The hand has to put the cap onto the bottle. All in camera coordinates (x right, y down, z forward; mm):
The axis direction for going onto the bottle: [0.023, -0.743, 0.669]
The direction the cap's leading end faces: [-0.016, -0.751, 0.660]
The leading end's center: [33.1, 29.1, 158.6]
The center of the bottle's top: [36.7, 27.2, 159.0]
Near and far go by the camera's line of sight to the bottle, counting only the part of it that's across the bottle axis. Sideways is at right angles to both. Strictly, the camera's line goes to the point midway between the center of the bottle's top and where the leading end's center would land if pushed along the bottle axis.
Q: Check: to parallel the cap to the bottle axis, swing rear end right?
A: no

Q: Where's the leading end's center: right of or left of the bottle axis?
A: left

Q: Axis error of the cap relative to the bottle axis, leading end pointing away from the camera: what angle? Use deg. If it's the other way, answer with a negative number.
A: -1
